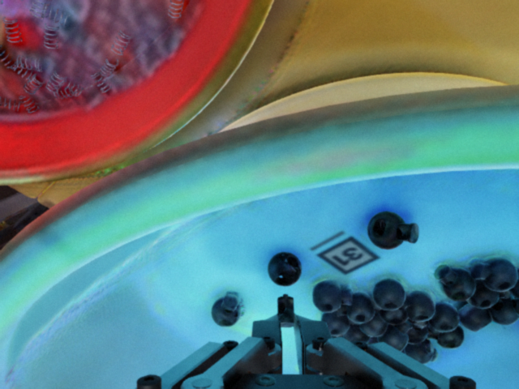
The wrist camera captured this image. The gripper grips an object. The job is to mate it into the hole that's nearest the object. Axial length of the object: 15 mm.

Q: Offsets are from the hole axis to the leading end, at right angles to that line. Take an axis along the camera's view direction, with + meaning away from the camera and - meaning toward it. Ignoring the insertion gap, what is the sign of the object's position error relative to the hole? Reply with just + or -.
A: +
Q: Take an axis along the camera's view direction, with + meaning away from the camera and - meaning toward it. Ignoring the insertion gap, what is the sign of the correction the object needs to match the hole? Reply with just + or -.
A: -
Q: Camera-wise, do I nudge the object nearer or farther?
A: nearer
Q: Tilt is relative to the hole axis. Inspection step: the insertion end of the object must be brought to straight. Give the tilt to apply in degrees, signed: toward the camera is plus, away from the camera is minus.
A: -11.9°
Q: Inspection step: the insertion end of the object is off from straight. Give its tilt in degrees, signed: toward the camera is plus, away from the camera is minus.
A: 11.9°
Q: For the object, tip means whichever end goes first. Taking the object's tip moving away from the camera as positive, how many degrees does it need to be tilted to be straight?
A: 11.9°
